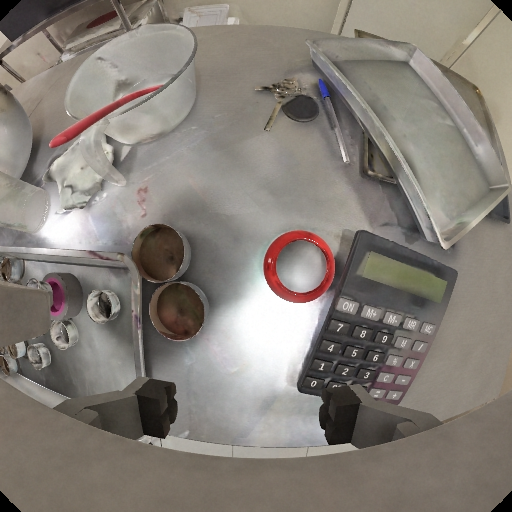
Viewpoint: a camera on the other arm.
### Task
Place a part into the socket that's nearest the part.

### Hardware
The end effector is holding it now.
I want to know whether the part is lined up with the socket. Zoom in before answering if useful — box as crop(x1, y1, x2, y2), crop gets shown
crop(10, 240, 110, 340)
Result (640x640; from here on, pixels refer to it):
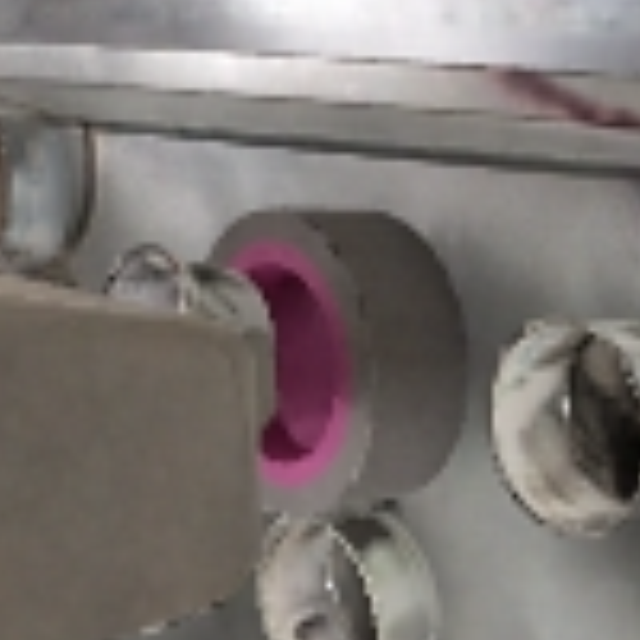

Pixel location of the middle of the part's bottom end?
(228, 367)

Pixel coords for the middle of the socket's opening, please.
(274, 363)

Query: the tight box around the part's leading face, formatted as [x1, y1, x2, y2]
[181, 272, 279, 463]

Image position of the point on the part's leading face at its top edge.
(229, 271)

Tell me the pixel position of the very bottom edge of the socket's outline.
(287, 464)

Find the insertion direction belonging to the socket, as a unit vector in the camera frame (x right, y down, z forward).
[0.00, 0.07, 1.00]

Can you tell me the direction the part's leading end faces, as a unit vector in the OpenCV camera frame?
[0.09, 0.22, 0.97]

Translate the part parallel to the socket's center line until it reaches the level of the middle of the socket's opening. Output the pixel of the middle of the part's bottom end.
(273, 362)

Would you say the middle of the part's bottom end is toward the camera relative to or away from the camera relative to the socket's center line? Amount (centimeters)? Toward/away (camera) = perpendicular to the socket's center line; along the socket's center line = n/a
Unclear from this view: somewhere between 0.20 cm toward and 0.80 cm away. I'd look again from closer, or from another side.

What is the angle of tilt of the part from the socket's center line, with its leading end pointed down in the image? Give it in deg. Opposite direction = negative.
+9.3

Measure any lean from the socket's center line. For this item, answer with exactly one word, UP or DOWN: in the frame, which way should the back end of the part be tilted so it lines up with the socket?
DOWN
